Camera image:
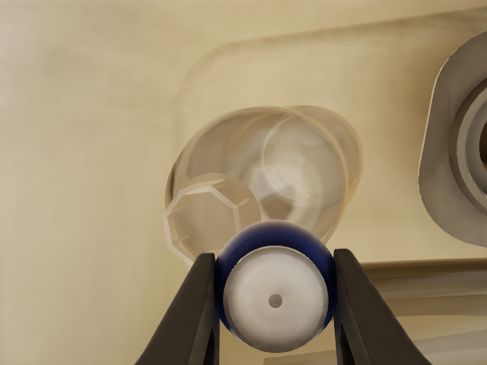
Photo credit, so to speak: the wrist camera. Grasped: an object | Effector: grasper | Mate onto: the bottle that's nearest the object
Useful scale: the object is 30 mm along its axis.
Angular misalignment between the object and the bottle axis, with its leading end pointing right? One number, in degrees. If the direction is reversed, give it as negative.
-12
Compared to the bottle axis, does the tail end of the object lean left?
No
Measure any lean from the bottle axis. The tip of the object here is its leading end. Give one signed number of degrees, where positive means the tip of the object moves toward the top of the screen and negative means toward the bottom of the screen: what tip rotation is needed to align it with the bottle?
10
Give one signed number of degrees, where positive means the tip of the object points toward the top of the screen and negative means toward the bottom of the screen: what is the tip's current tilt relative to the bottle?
-10
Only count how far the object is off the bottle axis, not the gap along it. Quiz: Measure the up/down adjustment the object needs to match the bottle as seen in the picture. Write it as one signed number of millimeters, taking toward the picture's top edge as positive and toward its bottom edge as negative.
+10 mm
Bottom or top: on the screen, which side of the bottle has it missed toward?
bottom
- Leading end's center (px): (274, 277)
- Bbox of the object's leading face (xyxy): [217, 219, 332, 335]
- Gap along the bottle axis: 0.4 cm
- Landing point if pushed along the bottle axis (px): (278, 272)
